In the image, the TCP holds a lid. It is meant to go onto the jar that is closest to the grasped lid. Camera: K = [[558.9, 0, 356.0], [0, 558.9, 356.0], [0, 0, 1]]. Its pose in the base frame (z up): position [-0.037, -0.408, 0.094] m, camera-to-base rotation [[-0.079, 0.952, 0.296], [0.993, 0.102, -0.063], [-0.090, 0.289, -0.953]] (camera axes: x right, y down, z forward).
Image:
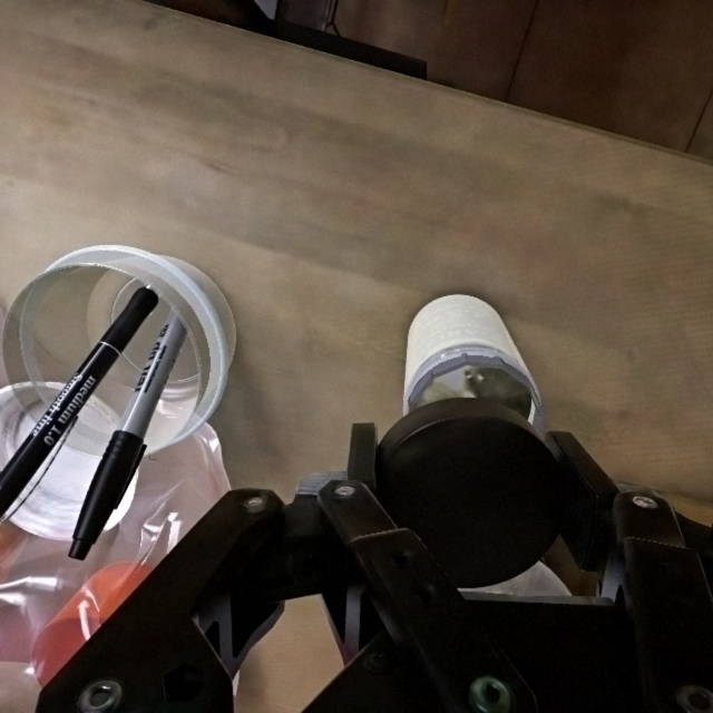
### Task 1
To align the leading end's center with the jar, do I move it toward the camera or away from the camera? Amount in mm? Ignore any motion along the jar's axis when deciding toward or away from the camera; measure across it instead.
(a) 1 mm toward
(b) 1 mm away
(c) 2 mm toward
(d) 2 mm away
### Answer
a
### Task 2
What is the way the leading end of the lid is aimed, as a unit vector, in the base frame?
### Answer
[0.02, -0.07, -1.00]
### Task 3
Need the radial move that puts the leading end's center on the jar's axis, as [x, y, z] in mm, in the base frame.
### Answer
[-3.5, 7.2, 0.0]
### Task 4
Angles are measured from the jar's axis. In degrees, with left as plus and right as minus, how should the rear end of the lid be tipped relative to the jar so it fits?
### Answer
+4°
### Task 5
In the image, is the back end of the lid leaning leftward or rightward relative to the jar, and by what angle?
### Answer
Rightward, 4°
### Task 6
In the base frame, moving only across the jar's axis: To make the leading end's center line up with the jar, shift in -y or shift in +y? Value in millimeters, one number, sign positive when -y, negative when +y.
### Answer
-7
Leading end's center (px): (460, 481)
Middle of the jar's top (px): (475, 426)
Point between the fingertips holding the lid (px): (454, 453)
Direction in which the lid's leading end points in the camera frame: [0.02, -0.28, 0.96]
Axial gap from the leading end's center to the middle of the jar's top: 32 mm
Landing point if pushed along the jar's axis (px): (452, 433)
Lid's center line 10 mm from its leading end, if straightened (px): (464, 500)
